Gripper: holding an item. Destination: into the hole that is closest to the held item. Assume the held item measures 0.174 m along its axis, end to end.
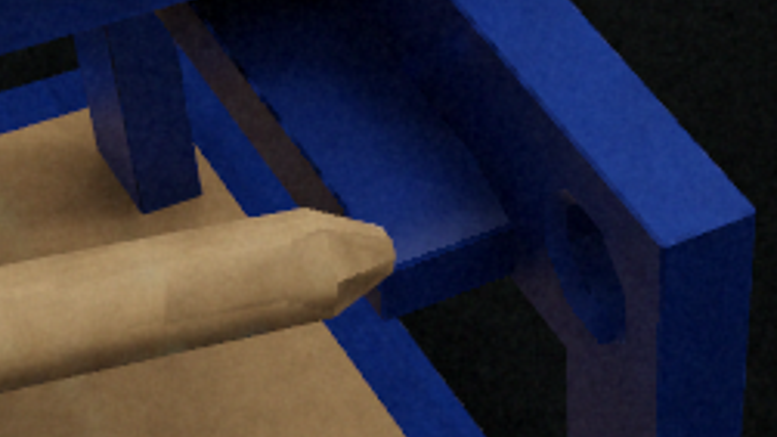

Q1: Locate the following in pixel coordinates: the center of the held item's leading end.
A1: (386, 249)
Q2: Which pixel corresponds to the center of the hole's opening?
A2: (585, 267)
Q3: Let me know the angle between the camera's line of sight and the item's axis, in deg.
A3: 65°
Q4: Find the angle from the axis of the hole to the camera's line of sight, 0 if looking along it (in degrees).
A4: 70°
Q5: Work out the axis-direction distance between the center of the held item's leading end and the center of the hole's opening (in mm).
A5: 12.1 mm
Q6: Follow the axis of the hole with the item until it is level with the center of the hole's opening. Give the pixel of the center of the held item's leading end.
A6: (534, 194)
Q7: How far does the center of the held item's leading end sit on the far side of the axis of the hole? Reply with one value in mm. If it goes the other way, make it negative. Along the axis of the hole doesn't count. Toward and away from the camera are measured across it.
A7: 4.2
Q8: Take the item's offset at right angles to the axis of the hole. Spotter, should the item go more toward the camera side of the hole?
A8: Yes
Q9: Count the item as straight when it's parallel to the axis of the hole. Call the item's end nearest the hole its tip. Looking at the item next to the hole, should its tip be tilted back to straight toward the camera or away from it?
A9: Its tip should be tilted back toward the camera.
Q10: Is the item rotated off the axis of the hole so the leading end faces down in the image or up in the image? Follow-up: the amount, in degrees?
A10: Down, 8°
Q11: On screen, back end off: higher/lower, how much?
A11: Higher, 8°
